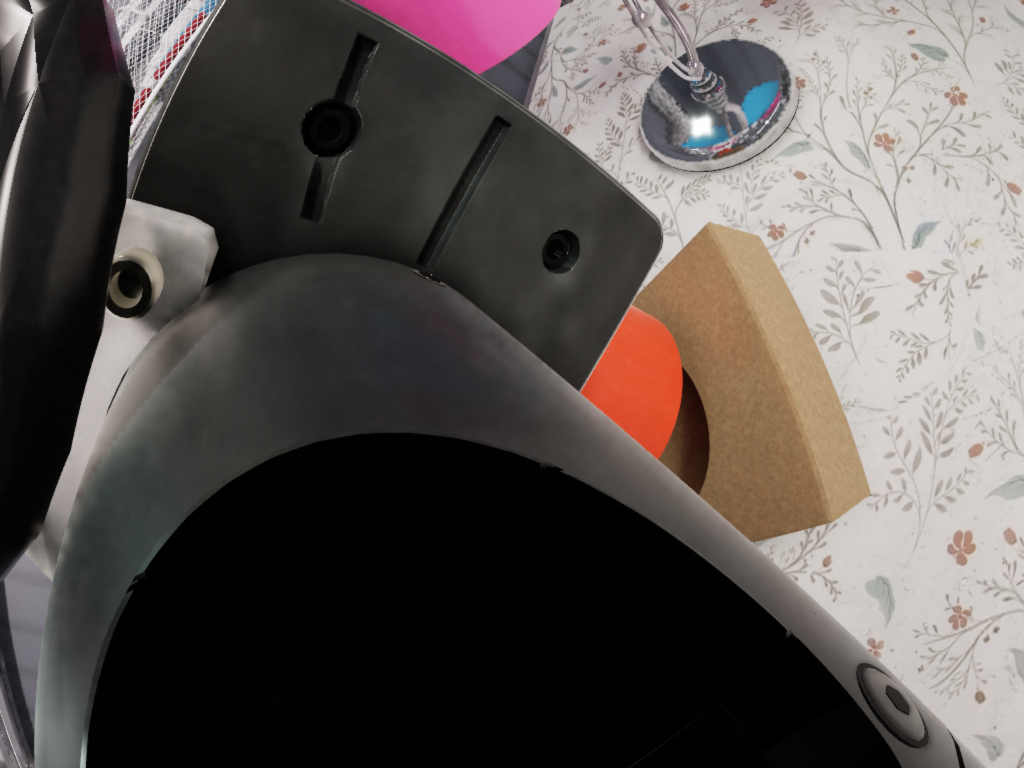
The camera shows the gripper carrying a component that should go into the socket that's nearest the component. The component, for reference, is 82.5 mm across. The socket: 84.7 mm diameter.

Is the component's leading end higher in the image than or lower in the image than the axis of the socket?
Higher

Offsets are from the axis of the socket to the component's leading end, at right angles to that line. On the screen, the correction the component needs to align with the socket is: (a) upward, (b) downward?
(b) downward

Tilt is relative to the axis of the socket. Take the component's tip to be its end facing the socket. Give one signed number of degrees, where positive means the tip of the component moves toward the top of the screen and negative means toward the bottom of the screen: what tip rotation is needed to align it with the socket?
21

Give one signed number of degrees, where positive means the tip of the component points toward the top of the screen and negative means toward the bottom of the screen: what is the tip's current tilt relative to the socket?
-21

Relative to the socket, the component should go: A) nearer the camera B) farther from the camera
B

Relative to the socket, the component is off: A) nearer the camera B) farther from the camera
A

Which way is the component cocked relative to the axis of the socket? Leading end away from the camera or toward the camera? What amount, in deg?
8° away

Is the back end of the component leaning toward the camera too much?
Yes
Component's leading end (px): (603,405)
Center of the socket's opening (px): (640,435)
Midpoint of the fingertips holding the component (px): (290,275)
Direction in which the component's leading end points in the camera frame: [0.83, 0.31, 0.46]
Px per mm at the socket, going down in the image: 2.2

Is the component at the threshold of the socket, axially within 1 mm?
No
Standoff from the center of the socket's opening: 26.6 mm
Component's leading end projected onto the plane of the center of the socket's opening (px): (651,399)
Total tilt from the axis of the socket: 23°
